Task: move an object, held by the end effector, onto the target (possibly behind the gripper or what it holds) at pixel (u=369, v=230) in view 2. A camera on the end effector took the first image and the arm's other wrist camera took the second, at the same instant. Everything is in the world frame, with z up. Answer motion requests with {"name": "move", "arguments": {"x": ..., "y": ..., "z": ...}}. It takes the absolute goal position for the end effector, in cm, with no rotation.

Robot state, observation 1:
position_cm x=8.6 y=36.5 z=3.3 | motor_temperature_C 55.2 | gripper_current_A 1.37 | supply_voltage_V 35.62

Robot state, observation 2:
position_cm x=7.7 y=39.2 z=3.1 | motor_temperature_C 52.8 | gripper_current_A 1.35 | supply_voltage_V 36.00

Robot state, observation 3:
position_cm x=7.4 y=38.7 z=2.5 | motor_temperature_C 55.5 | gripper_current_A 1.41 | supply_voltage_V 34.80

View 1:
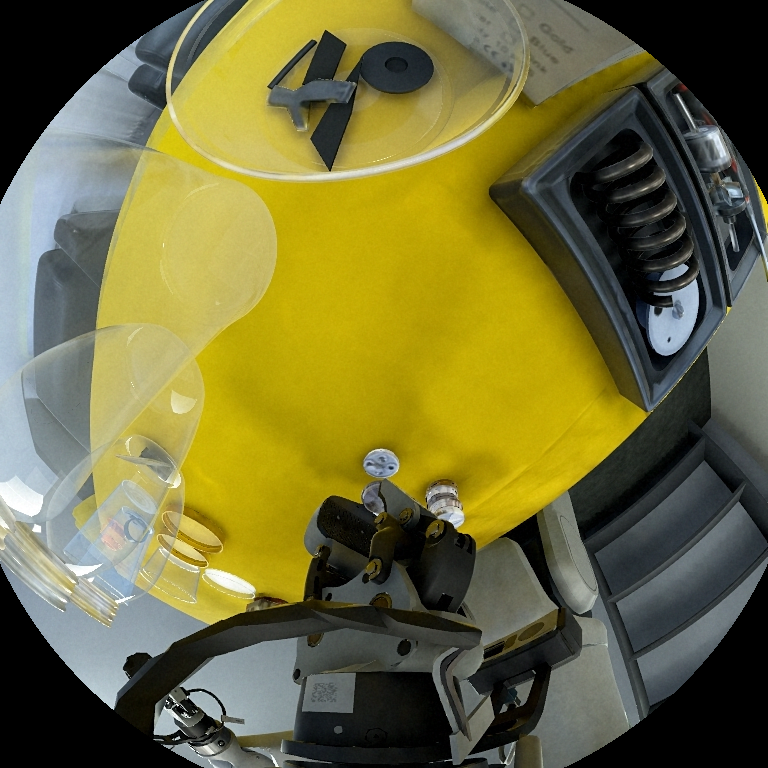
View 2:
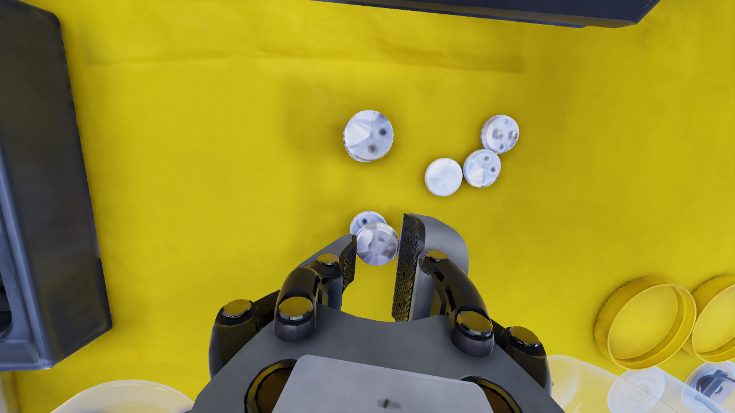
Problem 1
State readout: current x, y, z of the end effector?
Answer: x=7.4 y=38.7 z=2.5
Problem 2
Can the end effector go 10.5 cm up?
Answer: {"name": "move", "arguments": {"x": 7.4, "y": 38.7, "z": 13.0}}
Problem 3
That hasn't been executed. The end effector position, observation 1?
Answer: x=8.6 y=36.5 z=3.3
